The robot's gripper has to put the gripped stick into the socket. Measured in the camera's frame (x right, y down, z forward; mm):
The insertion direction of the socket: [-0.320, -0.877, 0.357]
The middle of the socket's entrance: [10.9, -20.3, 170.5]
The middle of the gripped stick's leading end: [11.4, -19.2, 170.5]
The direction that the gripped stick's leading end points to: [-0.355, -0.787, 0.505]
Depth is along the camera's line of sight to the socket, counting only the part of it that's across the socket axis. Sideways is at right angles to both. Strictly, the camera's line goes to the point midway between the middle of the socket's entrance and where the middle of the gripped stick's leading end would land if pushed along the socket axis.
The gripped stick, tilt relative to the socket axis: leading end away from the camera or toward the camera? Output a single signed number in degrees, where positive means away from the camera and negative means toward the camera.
9
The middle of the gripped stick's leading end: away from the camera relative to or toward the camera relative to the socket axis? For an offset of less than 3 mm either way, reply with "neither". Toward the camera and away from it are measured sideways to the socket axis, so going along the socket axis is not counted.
neither
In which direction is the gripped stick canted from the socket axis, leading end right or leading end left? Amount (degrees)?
Left, 5°
